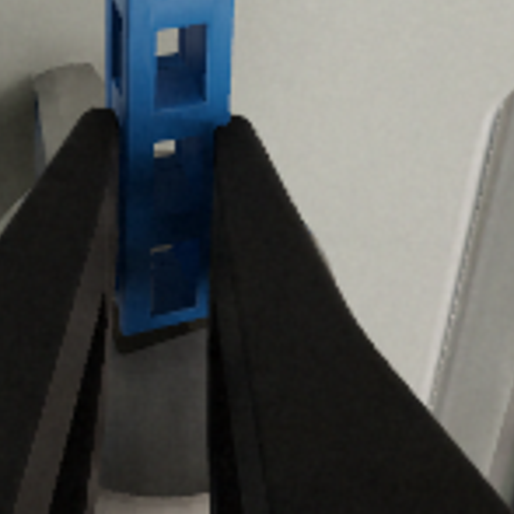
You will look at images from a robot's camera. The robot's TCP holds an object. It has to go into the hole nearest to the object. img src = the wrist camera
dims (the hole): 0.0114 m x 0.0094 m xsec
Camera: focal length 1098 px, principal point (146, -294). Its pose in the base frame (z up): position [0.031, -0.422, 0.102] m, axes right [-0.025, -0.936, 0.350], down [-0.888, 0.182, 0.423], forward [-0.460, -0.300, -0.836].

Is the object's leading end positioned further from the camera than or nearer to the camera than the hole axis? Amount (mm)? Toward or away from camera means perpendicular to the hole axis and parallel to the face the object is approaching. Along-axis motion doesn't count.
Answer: nearer, 2.7 mm

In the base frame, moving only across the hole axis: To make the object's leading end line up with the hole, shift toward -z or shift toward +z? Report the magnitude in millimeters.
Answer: -z, 2.6 mm

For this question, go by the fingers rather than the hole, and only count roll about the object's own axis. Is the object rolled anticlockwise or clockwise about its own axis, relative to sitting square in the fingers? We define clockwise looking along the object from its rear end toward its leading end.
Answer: anticlockwise

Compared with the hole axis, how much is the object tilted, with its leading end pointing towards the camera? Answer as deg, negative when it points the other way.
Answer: 7.4

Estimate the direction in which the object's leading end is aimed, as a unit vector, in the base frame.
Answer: [-0.99, 0.09, 0.13]

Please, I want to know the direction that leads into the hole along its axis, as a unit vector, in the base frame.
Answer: [-1.00, 0.07, 0.00]

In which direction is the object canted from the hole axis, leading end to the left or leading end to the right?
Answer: right

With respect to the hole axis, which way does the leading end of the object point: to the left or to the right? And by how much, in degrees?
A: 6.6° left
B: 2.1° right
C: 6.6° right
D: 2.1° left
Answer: B

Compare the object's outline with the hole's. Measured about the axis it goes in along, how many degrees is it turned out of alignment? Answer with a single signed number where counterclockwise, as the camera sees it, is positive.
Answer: -4.0 degrees

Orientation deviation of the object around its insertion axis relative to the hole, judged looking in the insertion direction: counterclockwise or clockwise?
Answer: clockwise
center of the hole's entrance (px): (156, 297)
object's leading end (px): (161, 294)
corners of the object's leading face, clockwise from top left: (103, 274), (195, 253), (222, 314), (123, 338)
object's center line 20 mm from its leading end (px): (165, 125)
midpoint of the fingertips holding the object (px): (165, 162)
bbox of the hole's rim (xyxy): [89, 243, 226, 356]
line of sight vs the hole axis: 35.9°

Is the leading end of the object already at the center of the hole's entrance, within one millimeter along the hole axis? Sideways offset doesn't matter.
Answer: no
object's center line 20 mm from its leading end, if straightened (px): (172, 146)
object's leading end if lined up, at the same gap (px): (158, 269)
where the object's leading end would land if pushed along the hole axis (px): (159, 322)
